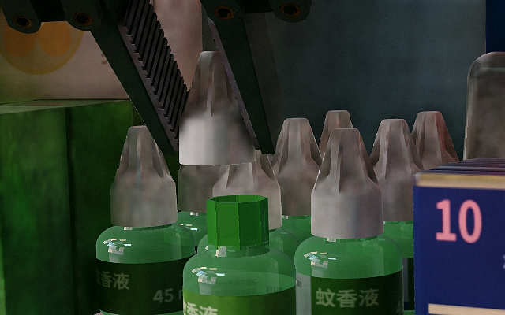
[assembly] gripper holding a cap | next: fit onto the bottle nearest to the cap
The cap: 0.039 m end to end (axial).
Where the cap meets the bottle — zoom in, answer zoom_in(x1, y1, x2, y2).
zoom_in(150, 20, 360, 230)
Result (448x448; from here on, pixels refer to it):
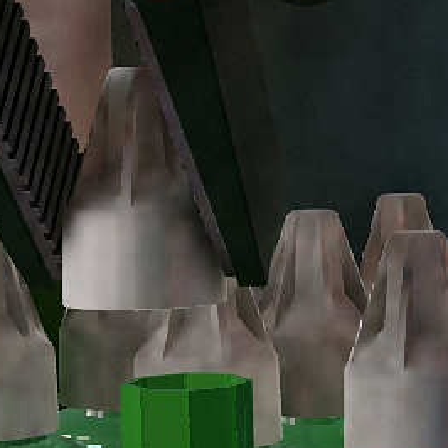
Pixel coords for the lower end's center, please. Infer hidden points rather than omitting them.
(145, 304)
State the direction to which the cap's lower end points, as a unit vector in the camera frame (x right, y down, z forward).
[0.03, 1.00, 0.08]
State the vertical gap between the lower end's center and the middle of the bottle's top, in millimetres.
13 mm
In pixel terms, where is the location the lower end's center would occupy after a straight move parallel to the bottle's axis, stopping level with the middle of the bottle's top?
(147, 381)
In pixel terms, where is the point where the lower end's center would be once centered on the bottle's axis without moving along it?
(183, 304)
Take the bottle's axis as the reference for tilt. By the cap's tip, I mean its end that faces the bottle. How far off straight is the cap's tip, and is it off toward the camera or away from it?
2°, toward the camera
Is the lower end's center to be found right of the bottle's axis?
no
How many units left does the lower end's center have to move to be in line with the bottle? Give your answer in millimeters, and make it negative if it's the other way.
-6
